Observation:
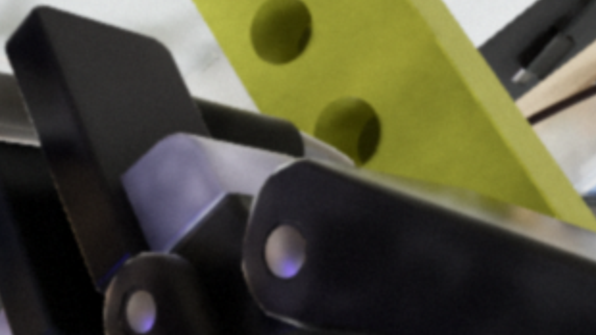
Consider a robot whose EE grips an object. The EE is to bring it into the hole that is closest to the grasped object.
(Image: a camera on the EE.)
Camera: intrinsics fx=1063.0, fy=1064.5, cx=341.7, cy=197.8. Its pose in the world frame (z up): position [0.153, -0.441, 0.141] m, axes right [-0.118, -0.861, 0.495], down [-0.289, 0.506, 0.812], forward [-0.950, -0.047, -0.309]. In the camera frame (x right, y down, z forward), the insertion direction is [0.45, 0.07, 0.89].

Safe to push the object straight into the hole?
Not yet. Tilt the object's rear end 12° closer to the camera, pivoting on its leading end. Move the object 6 mm up in the image and 3 mm farther from the camera. Then push it straight in.
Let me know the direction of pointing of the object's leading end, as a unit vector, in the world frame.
[-0.84, -0.52, 0.16]
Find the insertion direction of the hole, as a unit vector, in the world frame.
[-0.92, -0.40, 0.00]
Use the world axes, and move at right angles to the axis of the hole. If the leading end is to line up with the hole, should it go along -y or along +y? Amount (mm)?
2 mm -y
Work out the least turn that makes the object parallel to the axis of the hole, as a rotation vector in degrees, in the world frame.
[4, -8, -8]
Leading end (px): (347, 170)
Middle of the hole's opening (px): (346, 133)
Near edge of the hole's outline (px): (380, 141)
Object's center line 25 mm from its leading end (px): (244, 148)
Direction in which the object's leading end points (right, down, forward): [0.62, 0.11, 0.77]
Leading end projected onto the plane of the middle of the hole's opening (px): (352, 171)
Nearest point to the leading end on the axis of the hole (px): (341, 132)
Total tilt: 12°
